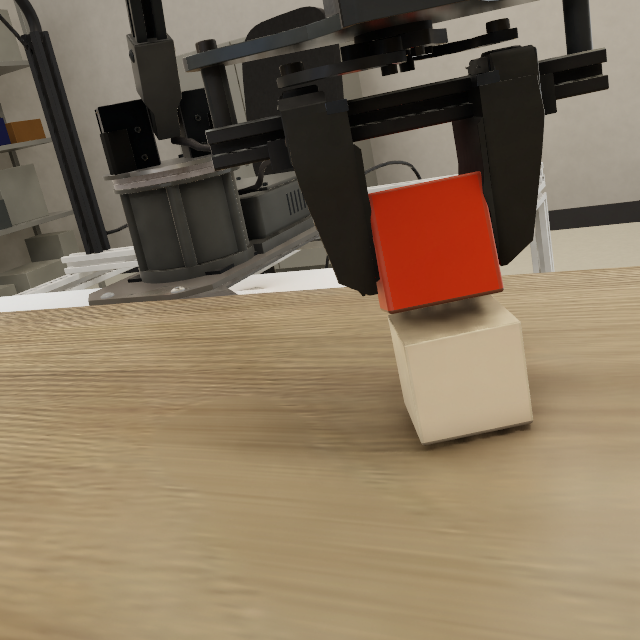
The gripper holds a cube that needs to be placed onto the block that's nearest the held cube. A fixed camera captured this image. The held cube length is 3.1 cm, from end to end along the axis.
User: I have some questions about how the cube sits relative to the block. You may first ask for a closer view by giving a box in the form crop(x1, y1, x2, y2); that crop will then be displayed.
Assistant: crop(280, 130, 560, 410)
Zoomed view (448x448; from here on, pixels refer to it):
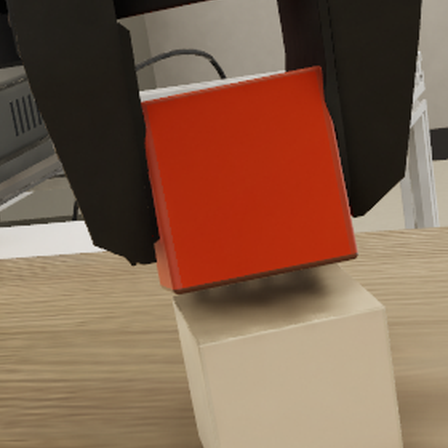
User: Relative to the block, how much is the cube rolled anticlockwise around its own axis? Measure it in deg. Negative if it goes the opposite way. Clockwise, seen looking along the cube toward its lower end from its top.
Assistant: -1
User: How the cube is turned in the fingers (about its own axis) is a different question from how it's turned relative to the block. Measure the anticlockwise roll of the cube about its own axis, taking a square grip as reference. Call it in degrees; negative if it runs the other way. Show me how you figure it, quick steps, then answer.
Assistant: Across its lower end, its midline runs from (167, 292) to (340, 257)
Square in the fingers, that would run from (167, 292) to (340, 257)
So it's rolled about 0°
Answer: 0
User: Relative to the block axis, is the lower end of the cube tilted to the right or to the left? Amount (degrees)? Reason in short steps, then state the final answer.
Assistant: Lower end at (253, 275)
30 mm back along its center line: (219, 99)
If it were straight, that would be at (225, 98)
The difference has a component of 6.7 px to the left
At about 6.19 px/mm, that's 6.7 / 6.19 = 1.1 mm
Its top leans asin(1.1 / 30) = 2° that way, so its lower end points to the right
Answer: Right, 2°
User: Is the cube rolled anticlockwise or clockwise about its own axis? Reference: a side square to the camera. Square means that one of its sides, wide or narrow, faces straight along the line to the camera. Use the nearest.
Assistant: Anticlockwise
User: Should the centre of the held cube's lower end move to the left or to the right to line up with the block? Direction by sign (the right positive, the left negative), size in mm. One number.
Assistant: +2.2
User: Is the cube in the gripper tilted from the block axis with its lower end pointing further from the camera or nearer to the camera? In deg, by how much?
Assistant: Nearer, 14°
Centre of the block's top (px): (271, 299)
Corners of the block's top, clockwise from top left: (170, 295), (336, 260), (387, 304), (196, 344)
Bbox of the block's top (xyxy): [170, 260, 387, 344]
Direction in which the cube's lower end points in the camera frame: [0.20, 0.98, 0.04]
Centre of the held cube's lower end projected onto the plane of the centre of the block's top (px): (258, 302)
